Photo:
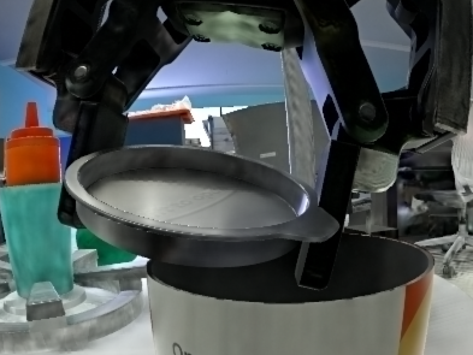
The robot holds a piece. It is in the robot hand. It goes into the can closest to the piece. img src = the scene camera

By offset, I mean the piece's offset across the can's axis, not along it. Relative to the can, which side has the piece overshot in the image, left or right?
Left

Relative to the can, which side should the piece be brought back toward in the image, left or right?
Right

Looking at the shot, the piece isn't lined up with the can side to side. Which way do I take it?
Right

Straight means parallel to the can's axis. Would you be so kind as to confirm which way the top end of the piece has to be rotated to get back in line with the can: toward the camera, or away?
Away

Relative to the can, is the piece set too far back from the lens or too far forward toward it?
Too far back from the lens, 15.0 mm.

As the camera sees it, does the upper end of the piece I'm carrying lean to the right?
Yes

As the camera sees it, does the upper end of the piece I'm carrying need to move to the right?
No
